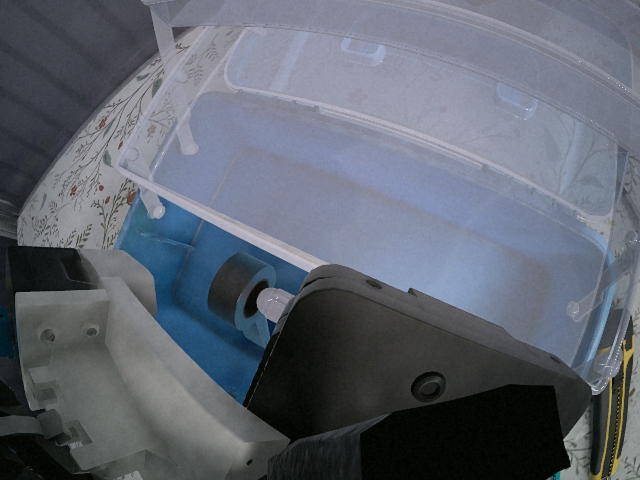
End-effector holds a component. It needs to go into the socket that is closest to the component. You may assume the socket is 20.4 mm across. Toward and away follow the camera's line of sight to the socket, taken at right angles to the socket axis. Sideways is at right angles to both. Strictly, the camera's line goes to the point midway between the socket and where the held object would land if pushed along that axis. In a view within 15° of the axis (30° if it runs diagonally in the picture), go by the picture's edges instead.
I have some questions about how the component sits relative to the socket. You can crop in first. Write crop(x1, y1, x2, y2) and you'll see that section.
crop(210, 250, 310, 350)
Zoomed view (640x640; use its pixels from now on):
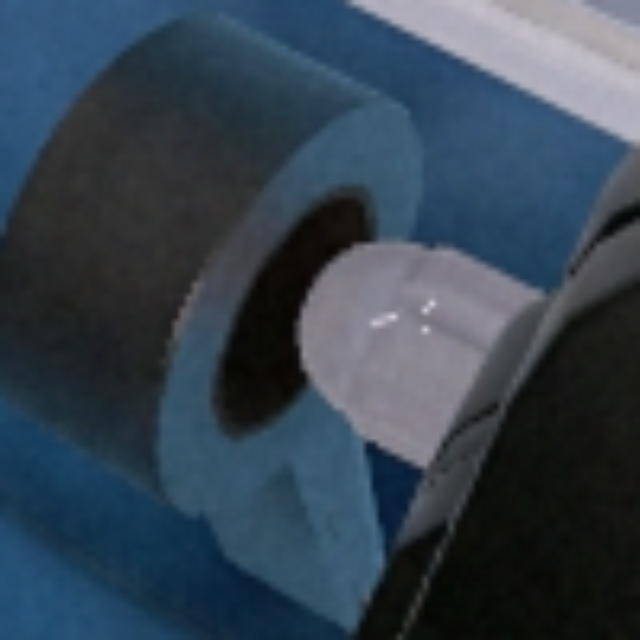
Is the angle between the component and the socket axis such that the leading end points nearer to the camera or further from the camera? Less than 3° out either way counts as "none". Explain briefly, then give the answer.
If it were straight, the component would be seen about 68° from end-on
It's seen about 78° from end-on
Its back end leans 78 - 68 = 10° further from the camera, so its leading end points nearer to the camera
=> Nearer
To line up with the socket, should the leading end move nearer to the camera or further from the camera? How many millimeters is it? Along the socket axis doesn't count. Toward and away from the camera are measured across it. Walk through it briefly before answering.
Leading end at (312, 293), socket at (297, 313)
Gap along the axis ≈ 1.7 mm
Pushed straight in, it lands at (294, 283)
Its miss has a component of 16.8 px nearer to the camera
Scale that way ≈ 4.77 px/mm
Offset = 16.8 / 4.77 = 3.5 mm
=> Further, 3.5 mm
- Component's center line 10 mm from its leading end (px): (425, 350)
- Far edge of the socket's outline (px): (338, 334)
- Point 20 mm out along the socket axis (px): (511, 427)
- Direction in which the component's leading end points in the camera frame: [-0.90, -0.42, 0.11]
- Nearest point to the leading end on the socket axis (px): (315, 322)
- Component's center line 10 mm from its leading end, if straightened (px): (419, 350)
